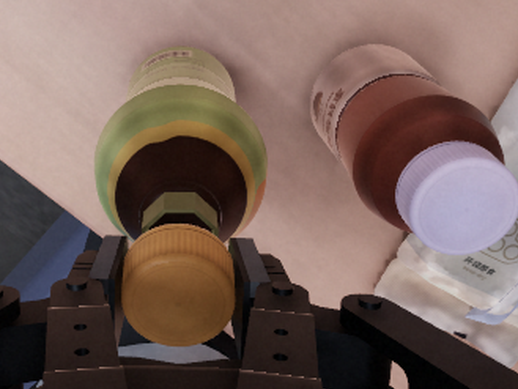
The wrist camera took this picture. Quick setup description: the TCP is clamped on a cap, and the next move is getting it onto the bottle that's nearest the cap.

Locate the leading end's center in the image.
(178, 269)
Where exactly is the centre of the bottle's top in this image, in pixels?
(179, 243)
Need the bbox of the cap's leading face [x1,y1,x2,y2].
[123, 221, 233, 313]
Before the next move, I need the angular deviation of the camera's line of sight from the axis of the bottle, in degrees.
29°
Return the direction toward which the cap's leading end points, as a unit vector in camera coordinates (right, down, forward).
[0.04, -0.43, 0.90]
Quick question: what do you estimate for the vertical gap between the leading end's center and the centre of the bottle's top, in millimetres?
20.8 mm
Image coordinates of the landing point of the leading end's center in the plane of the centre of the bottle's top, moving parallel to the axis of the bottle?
(178, 235)
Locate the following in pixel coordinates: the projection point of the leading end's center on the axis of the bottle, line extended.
(179, 278)
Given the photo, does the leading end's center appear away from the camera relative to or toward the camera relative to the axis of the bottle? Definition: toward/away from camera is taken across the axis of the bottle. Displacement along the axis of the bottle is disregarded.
Toward
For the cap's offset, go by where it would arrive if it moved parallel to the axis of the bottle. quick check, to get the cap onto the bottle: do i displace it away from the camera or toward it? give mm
away from the camera, 3.1 mm
